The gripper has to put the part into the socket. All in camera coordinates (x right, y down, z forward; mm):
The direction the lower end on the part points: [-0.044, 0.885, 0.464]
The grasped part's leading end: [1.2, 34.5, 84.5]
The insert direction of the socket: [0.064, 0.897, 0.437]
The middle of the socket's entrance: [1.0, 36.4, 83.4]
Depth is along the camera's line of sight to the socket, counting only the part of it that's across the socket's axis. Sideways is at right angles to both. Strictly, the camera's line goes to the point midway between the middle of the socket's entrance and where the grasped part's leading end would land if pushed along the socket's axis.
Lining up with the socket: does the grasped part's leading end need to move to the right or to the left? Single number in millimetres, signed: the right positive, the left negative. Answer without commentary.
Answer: 0
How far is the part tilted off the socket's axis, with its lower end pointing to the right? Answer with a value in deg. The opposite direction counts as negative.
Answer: -6
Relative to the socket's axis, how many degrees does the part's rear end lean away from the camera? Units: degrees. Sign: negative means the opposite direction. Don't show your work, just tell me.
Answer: -2
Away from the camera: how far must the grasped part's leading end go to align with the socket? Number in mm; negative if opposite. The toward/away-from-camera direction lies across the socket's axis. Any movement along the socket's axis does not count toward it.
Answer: -2
